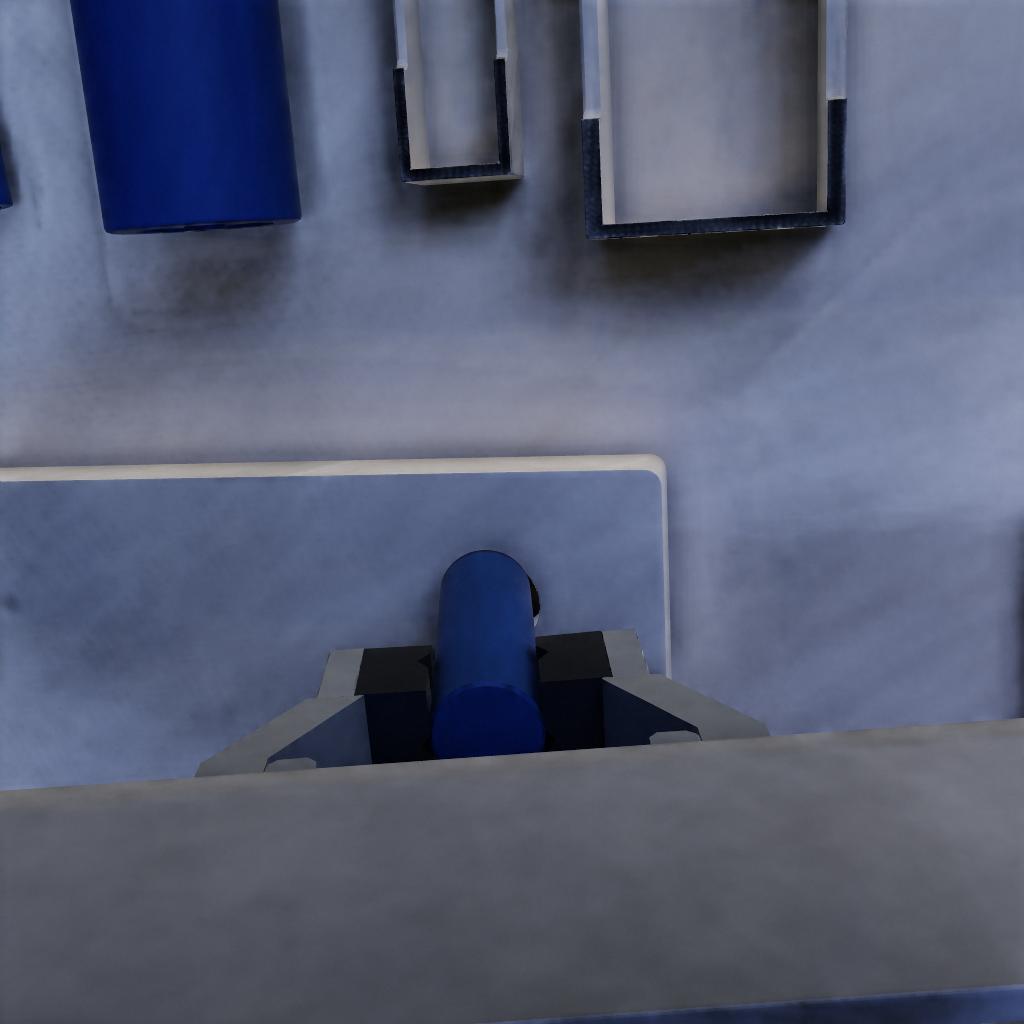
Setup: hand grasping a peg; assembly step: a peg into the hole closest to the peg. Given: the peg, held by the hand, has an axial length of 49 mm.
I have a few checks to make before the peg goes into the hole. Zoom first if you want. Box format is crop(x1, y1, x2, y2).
crop(250, 430, 560, 740)
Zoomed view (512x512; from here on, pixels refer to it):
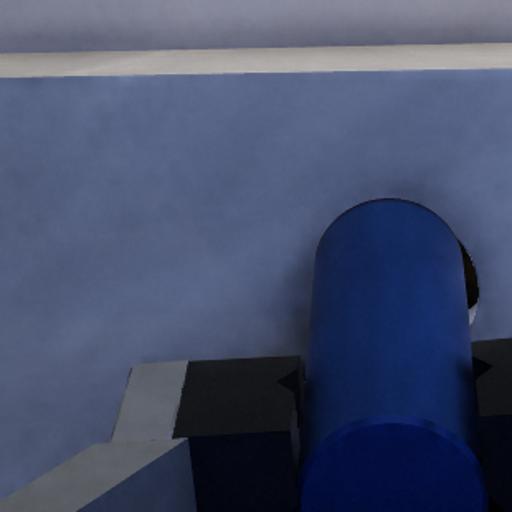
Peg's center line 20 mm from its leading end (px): (389, 347)
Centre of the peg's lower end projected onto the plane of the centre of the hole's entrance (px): (399, 250)

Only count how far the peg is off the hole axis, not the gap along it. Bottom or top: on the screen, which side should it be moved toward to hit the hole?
bottom

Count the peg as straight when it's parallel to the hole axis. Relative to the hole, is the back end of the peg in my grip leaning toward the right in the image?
Yes

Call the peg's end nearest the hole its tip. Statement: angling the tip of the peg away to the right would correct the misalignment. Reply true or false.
true
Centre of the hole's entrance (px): (400, 288)

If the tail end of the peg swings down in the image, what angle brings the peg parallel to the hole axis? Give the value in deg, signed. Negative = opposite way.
-5

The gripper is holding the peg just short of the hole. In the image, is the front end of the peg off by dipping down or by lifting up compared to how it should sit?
up
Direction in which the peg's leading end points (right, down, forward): [-0.03, -0.32, 0.95]
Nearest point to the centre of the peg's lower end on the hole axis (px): (389, 305)
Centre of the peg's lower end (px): (388, 265)
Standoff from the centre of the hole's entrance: 5.5 mm
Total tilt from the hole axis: 13 deg
